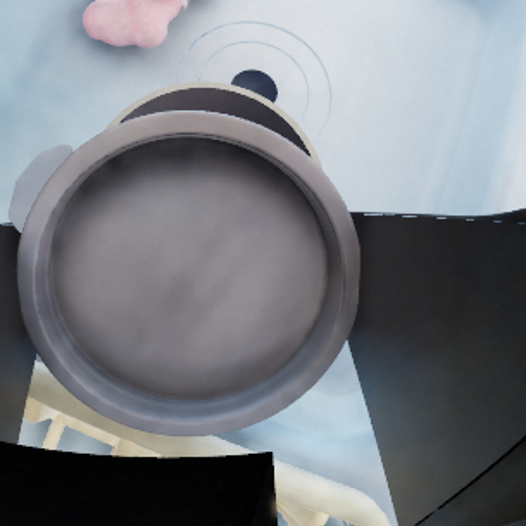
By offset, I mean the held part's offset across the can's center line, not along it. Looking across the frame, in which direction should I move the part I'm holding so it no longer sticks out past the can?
To the right.
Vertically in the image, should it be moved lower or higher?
Higher
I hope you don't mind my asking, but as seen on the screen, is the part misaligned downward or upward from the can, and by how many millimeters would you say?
Downward, 21 mm
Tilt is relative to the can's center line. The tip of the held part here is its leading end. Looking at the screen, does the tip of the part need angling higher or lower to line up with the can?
Lower
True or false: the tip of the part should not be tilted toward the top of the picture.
True
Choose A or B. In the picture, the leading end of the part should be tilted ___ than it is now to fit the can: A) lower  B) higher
A
